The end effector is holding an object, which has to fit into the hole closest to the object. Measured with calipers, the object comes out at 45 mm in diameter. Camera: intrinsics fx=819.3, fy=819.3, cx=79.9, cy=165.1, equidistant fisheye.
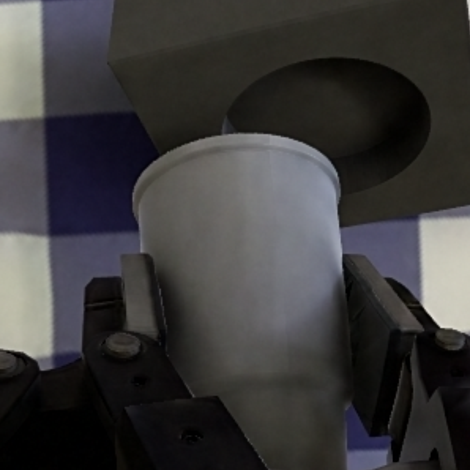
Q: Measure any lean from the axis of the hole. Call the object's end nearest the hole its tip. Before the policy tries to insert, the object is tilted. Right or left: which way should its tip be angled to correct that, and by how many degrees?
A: Right, 4 degrees

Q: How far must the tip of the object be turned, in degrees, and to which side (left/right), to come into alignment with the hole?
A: 4 degrees, right

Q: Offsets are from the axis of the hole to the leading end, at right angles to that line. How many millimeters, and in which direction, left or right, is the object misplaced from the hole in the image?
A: 21.1 mm, left

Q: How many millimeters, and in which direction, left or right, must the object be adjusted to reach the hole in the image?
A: 21.1 mm, right

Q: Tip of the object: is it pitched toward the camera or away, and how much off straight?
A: Toward, 4°

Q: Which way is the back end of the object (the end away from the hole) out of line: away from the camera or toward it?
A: Away from the camera
